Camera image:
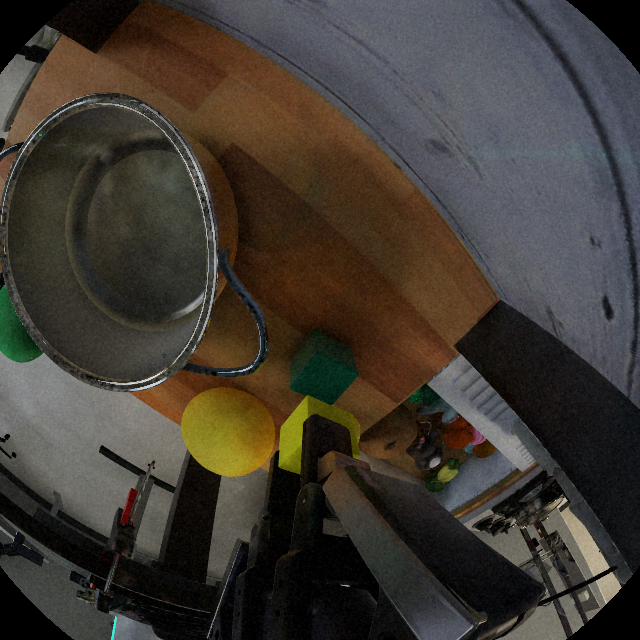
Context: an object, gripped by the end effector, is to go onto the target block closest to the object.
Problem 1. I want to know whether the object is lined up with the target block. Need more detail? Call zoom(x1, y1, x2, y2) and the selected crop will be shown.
zoom(250, 340, 380, 470)
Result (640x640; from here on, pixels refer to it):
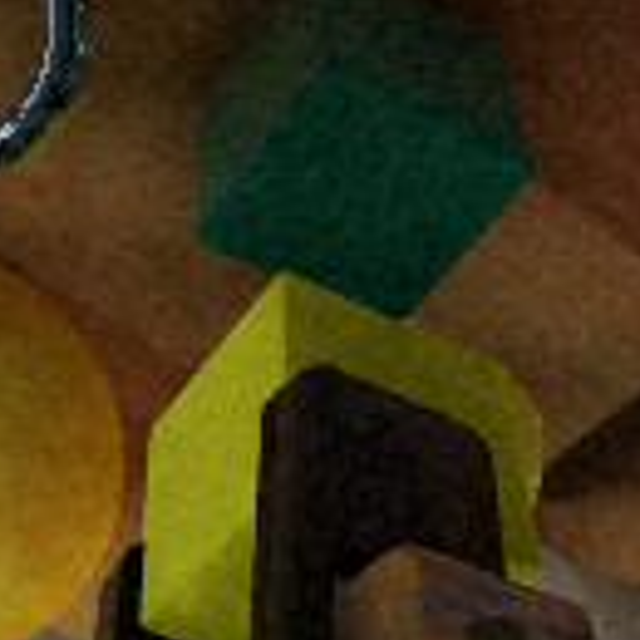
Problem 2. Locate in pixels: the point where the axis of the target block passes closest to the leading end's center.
[378, 303]
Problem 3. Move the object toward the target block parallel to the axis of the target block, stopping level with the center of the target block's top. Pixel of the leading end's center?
[318, 303]
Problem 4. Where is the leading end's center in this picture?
[326, 398]
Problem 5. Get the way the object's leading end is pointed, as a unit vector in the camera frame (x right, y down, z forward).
[-0.04, -0.43, 0.90]
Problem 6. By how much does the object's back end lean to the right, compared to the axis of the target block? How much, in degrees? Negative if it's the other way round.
-1
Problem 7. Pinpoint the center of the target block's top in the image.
[366, 209]
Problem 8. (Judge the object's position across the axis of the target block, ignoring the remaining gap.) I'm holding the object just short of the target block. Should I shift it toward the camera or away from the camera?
I should shift it toward the camera.
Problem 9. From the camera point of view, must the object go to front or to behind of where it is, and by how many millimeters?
To front, 13.8 mm
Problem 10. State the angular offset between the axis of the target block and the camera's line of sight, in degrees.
39
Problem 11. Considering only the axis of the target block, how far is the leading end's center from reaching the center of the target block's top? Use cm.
1.60 cm
